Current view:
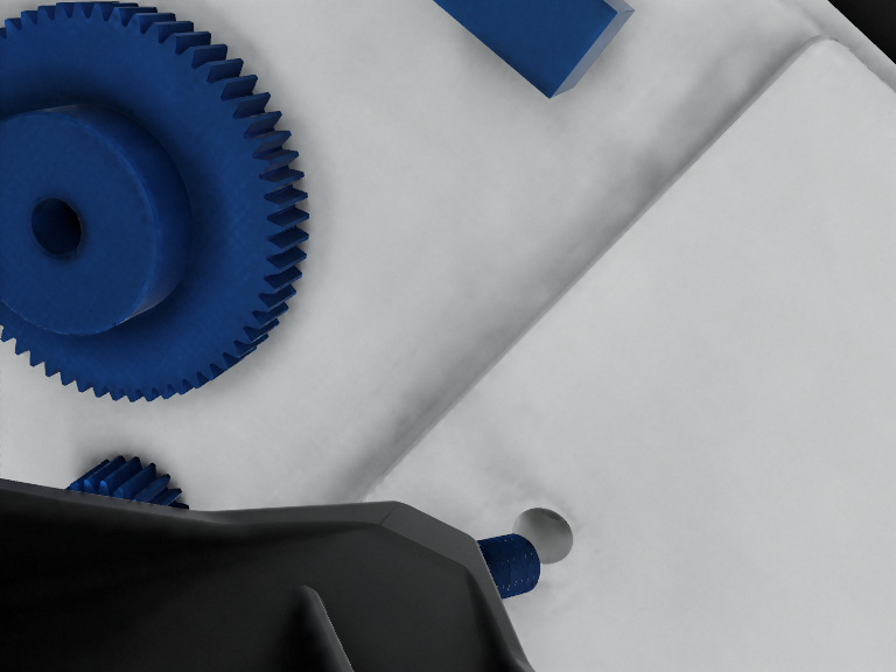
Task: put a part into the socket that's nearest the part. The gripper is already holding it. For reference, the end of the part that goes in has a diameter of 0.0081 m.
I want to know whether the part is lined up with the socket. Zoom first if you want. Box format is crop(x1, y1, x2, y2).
crop(450, 470, 630, 650)
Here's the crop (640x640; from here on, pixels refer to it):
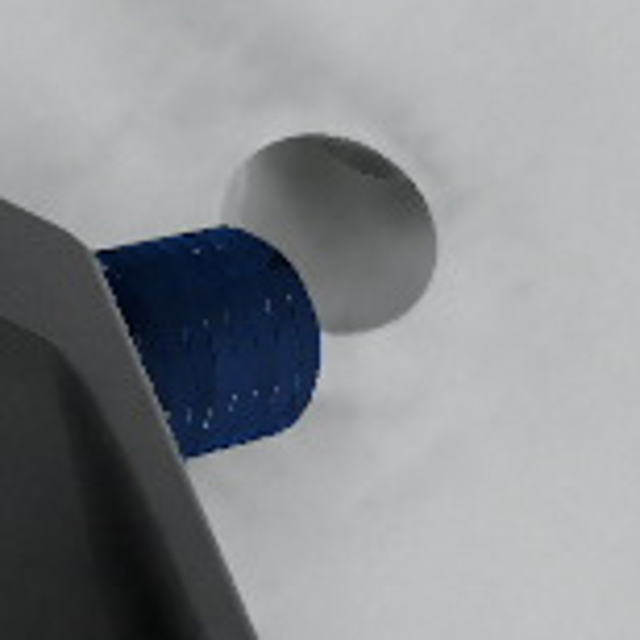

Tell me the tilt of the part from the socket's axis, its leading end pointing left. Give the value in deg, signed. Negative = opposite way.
-29

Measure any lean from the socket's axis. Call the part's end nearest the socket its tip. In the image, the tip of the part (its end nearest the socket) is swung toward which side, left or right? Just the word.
right

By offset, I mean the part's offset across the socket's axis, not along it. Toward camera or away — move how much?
1.1 mm away from the camera.

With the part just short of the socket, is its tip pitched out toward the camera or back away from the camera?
Back away from the camera

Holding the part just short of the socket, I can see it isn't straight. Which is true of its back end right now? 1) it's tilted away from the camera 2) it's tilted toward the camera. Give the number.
2

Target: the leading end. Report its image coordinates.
(236, 332)

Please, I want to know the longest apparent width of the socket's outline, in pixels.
221 px

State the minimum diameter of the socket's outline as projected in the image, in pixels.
188 px

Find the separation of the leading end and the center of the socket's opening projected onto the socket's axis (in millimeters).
11.1 mm

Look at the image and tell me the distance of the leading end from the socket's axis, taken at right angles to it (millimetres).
2.0 mm
